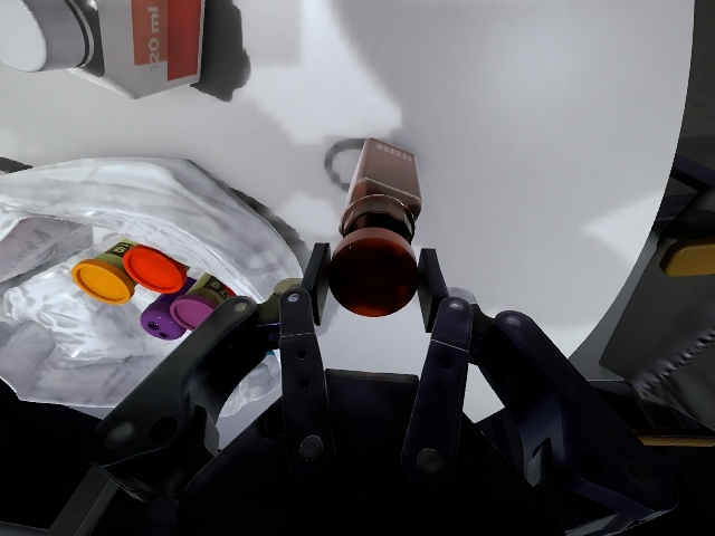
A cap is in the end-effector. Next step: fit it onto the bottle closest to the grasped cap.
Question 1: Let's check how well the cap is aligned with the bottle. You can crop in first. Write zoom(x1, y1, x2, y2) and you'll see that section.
zoom(290, 160, 470, 340)
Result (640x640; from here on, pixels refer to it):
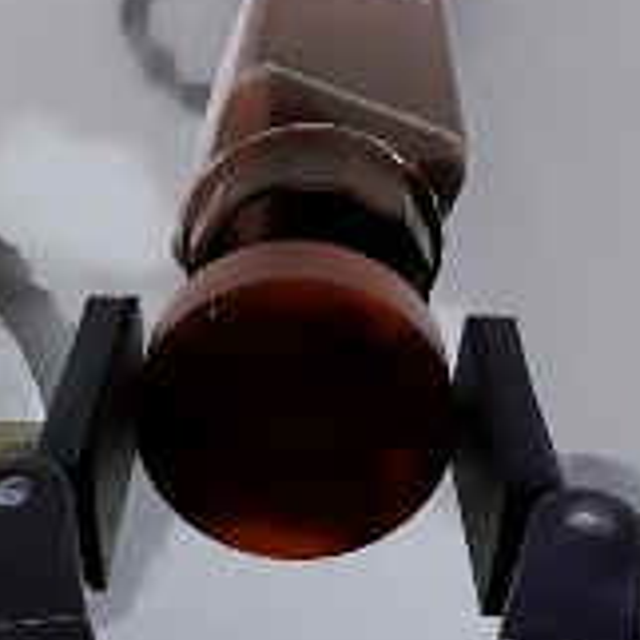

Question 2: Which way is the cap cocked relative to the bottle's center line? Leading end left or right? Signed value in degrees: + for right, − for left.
-1

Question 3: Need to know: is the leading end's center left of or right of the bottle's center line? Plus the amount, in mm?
0.6 mm left

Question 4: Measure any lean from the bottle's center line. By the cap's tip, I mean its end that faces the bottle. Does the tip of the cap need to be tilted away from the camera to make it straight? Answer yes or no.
no

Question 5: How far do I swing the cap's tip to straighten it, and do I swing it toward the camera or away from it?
12°, toward the camera

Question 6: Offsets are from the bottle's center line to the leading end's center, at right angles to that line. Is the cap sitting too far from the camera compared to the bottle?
Yes
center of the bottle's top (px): (307, 292)
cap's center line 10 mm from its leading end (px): (293, 416)
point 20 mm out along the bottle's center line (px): (300, 372)
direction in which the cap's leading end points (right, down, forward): [0.07, -0.45, 0.89]
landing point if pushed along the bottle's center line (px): (300, 322)
